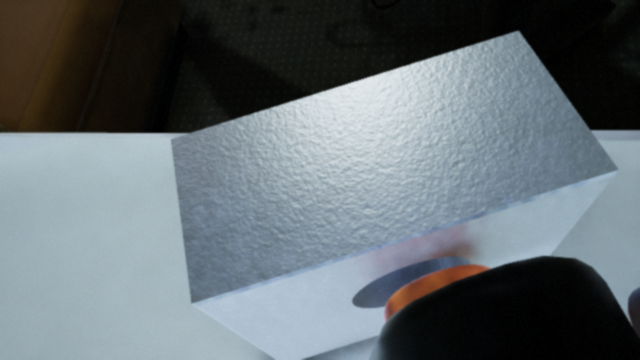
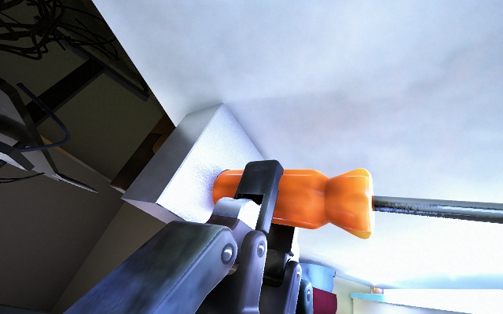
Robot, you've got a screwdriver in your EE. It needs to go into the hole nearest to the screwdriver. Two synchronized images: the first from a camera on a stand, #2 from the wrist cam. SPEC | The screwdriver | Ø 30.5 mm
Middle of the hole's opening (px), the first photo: (411, 284)
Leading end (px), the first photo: (436, 285)
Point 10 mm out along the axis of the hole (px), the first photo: (425, 322)
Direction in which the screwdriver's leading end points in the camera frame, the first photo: [-0.26, -0.82, 0.52]
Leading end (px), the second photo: (225, 191)
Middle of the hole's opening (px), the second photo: (228, 191)
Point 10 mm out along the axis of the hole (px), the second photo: (239, 191)
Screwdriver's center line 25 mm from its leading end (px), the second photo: (254, 193)
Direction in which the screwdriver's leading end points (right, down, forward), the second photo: [-0.81, 0.05, 0.58]
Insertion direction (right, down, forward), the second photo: [-0.81, 0.06, 0.58]
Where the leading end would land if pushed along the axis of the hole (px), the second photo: (222, 191)
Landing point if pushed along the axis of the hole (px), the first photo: (431, 274)

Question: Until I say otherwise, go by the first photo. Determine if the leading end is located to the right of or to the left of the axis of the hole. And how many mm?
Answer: 5.8 mm right

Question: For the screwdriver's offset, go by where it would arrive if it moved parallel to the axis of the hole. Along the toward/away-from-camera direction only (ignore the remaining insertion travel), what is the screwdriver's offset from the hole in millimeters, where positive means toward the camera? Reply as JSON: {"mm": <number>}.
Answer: {"mm": 2.7}

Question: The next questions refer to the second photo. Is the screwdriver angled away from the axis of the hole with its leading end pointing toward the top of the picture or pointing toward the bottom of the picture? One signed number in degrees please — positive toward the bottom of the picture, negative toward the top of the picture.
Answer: -1
